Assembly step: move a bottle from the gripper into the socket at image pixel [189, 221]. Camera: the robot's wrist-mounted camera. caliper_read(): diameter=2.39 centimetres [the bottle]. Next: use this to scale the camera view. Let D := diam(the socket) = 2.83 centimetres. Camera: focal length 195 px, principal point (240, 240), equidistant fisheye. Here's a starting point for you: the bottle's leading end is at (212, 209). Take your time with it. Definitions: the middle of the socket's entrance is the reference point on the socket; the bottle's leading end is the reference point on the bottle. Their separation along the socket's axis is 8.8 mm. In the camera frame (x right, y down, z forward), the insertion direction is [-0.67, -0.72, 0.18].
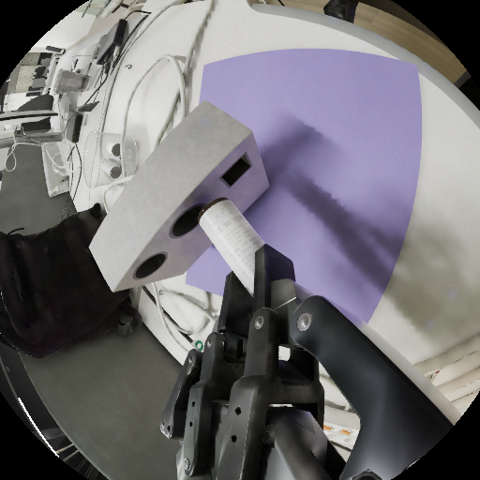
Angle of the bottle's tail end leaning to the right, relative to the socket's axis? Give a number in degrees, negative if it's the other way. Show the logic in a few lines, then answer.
Leading end at (212, 209)
30 mm back along its center line: (241, 247)
If it were straight, that would be at (245, 244)
The difference has a component of 5.3 px to the left
At about 1.73 px/mm, that's 5.3 / 1.73 = 3.1 mm
Its tail end leans asin(3.1 / 30) = 6° that way, so its leading end points to the right
Answer: -6
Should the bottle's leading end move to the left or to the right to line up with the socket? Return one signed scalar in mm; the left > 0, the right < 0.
16.6
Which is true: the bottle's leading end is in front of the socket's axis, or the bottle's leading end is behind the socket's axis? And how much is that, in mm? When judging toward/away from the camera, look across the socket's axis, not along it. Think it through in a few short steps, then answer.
Leading end at (212, 209), socket at (189, 221)
Gap along the axis ≈ 8.8 mm
Pushed straight in, it lands at (204, 199)
Its miss has a component of 6.1 px toward the viewer
Scale that way ≈ 0.65 px/mm
Offset = 6.1 / 0.65 = 9.4 mm
Answer: 9.4 mm in front
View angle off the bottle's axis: 65 degrees
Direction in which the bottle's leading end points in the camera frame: [-0.59, -0.77, 0.22]
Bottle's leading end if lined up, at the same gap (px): (196, 230)
